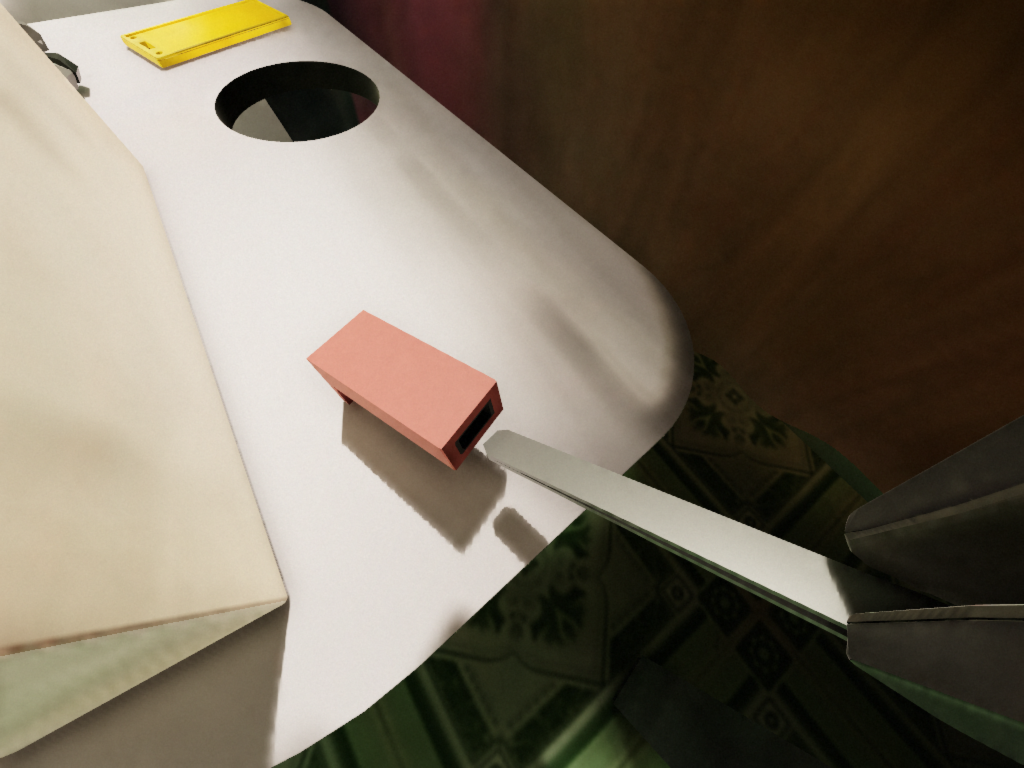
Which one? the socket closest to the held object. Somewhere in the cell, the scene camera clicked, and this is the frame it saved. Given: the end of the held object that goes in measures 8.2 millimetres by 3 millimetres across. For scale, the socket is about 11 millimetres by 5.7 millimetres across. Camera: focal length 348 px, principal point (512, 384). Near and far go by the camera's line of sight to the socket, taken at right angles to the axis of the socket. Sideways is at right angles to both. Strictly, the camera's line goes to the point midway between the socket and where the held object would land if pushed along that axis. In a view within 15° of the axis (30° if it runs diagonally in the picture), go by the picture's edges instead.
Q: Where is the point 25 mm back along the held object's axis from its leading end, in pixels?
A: (583, 483)
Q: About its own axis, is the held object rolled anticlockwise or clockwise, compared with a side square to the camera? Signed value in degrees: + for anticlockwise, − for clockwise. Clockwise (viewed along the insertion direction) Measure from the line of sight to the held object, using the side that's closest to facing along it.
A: -28
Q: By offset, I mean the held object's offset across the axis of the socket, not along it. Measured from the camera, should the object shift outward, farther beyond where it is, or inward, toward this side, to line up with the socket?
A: Inward
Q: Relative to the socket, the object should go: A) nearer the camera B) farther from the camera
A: A
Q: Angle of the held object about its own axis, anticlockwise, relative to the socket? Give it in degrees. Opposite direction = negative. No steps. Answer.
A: -9
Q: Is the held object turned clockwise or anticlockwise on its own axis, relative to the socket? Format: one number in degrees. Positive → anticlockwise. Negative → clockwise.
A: -9
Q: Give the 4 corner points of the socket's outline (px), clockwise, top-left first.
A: (487, 403), (491, 415), (463, 450), (458, 440)
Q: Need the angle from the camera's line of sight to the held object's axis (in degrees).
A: 54
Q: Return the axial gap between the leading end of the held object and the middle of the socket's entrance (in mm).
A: 3.3
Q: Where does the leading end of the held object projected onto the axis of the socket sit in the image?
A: (487, 433)
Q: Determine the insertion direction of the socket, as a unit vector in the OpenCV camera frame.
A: [-0.82, -0.43, 0.38]
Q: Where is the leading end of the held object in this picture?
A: (490, 440)
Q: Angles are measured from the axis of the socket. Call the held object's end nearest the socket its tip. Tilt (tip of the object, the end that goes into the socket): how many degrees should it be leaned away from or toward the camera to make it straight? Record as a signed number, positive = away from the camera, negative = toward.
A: -16°
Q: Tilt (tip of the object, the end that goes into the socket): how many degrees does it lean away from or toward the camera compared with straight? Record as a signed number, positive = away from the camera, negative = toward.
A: 16°
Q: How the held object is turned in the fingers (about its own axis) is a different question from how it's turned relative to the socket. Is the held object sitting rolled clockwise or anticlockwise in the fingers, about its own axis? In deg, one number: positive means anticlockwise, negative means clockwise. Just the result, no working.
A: -11
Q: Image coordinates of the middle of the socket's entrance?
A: (475, 427)
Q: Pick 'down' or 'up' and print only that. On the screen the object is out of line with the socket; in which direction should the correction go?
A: up
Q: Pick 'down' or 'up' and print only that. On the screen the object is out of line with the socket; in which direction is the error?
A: down
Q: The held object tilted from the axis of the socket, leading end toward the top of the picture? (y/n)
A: No
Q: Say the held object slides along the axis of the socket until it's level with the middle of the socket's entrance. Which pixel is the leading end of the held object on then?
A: (479, 433)
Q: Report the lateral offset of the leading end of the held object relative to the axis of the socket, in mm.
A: 4.1
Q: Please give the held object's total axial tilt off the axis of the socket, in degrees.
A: 16
